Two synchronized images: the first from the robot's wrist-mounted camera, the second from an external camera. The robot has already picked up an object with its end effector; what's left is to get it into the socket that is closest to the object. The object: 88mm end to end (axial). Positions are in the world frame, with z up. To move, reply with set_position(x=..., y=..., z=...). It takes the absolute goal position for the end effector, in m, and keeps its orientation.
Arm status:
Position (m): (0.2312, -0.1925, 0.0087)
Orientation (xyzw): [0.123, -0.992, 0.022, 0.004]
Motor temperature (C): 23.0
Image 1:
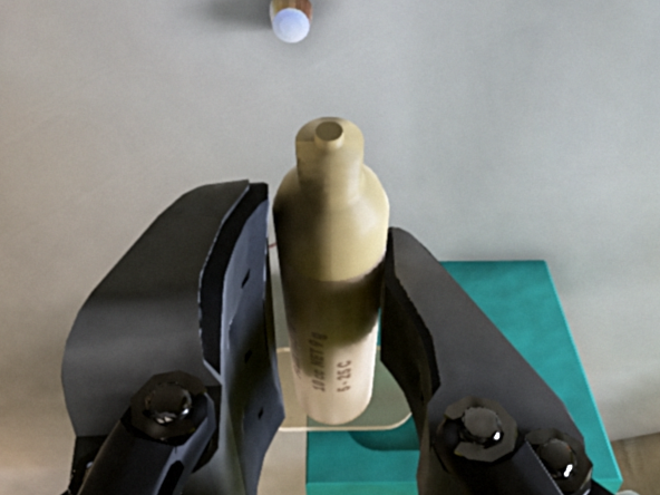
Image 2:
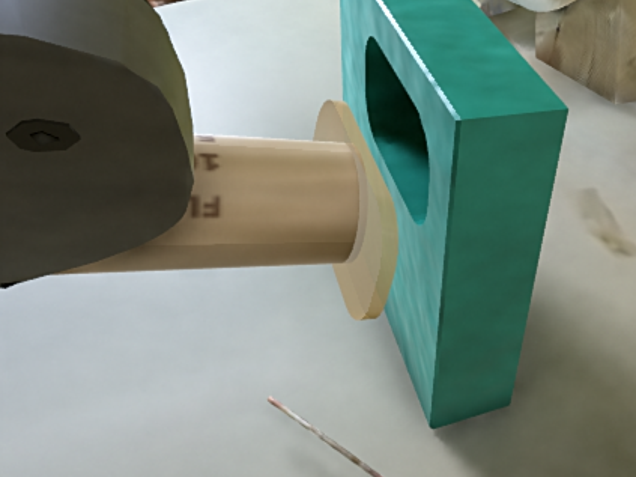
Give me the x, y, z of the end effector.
(0.2312, -0.1925, 0.0087)
